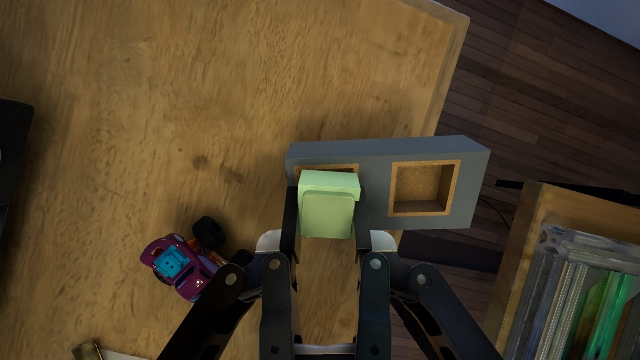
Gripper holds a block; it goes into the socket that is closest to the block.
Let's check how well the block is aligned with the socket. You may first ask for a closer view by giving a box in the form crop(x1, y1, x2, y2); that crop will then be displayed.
crop(270, 140, 370, 240)
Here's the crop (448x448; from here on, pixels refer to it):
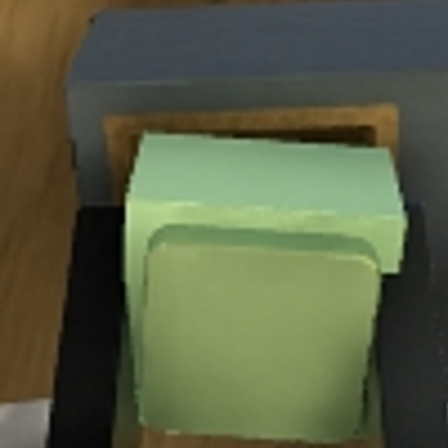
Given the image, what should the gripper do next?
Turn the block 6° counterclockwise, as seen from its rear end. Then guide it straight in.
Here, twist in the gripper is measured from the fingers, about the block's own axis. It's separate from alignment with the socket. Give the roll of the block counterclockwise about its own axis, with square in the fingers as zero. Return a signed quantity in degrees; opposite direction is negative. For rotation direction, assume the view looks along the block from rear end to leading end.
-6
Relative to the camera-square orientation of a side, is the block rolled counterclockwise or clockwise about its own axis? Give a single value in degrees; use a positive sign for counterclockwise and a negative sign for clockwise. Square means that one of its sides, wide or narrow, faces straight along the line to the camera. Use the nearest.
-3
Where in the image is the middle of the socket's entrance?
(256, 237)
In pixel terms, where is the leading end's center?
(257, 246)
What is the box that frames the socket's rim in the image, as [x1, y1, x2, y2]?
[127, 125, 375, 337]
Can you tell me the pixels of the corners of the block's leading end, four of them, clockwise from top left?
(143, 131), (390, 147), (362, 350), (137, 335)
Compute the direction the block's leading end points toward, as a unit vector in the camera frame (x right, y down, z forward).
[0.04, -0.44, 0.90]
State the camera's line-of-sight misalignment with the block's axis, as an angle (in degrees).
30
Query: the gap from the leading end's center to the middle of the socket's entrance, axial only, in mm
3
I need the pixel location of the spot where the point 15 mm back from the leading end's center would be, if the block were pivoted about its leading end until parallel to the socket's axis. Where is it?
(257, 308)
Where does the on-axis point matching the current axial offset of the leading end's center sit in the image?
(255, 247)
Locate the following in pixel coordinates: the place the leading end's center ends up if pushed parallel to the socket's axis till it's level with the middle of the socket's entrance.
(258, 236)
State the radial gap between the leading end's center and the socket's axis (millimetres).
0
